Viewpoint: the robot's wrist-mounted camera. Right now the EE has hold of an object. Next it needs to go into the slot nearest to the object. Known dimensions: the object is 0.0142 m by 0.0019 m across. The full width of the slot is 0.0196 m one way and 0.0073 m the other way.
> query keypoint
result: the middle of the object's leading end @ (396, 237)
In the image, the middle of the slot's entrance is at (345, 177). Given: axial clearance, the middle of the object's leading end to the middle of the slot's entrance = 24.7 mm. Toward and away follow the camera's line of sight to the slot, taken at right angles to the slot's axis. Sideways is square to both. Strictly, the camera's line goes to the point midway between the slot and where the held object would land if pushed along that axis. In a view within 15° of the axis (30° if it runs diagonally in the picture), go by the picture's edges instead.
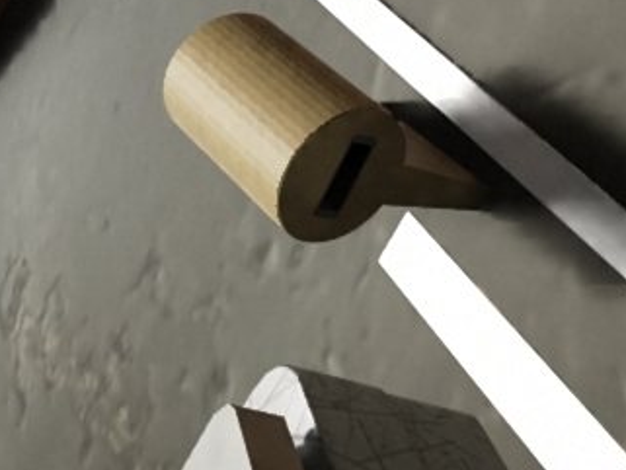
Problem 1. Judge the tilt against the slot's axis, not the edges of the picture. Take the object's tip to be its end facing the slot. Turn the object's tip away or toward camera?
toward

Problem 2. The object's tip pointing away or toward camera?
away

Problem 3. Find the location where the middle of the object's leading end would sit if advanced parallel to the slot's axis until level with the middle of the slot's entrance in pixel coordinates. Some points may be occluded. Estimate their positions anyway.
(336, 184)

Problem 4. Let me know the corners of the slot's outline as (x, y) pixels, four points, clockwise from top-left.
(353, 141), (372, 145), (338, 211), (317, 209)

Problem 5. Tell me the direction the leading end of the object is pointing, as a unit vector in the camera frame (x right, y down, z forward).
[-0.55, -0.42, 0.73]

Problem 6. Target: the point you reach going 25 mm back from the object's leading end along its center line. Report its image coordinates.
(449, 299)

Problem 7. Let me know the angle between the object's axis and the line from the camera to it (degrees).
46 degrees

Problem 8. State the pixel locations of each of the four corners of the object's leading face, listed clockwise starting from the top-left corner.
(408, 211), (414, 213), (384, 263), (378, 261)

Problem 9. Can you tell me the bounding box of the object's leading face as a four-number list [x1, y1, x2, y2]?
[378, 211, 414, 263]

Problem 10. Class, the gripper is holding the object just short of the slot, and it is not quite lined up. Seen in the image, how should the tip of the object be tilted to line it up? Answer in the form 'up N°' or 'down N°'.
down 5°

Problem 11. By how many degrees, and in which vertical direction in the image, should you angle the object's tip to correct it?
5° down

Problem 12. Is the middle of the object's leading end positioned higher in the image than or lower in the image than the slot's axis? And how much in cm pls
Lower, 0.28 cm

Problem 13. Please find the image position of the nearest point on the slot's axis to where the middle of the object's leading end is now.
(405, 229)
